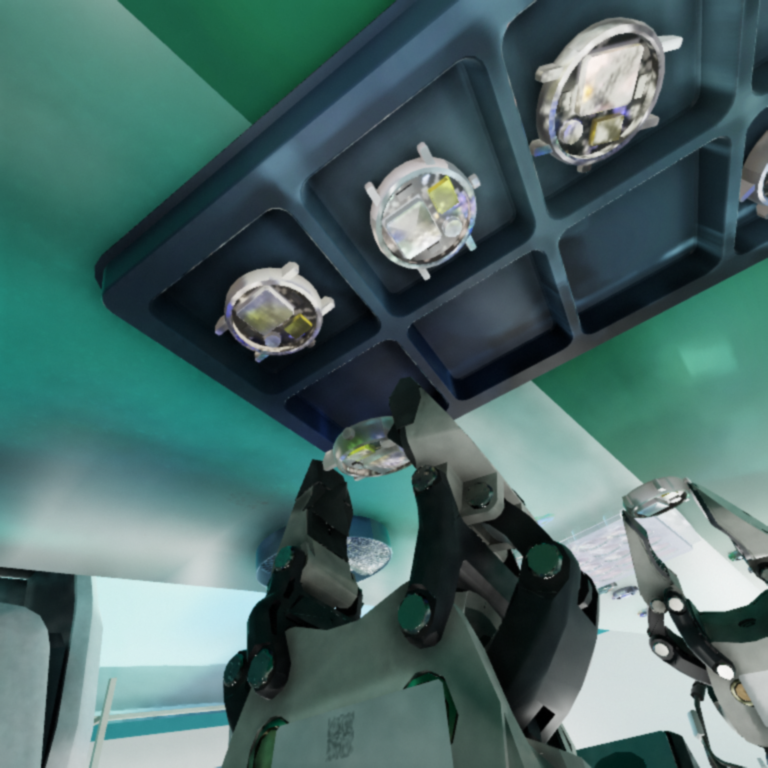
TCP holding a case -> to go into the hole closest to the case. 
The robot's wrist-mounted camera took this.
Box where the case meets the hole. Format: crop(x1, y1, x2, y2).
crop(180, 220, 510, 550)
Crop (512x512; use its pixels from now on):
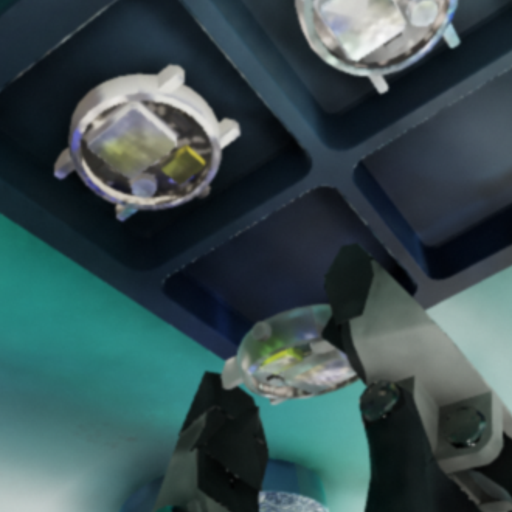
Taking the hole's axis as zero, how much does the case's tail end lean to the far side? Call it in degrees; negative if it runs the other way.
+9
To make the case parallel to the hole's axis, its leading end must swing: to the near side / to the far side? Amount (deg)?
Far side, 9°
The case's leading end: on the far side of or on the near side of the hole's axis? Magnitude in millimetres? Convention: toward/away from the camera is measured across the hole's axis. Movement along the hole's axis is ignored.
Near side, 15.2 mm
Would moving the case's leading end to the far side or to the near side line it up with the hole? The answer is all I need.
Far side
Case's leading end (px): x=305, y=337
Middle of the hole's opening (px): x=296, y=288
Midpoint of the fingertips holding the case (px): x=312, y=343
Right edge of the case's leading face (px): x=372, y=322
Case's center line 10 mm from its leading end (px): x=313, y=371
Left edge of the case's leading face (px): x=239, y=352
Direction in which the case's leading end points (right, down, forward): [-0.20, -0.80, 0.56]
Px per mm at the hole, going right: 3.2
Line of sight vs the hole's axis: 50°
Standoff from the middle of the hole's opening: 30.0 mm
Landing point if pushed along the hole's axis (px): x=287, y=257
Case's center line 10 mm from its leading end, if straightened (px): x=312, y=368
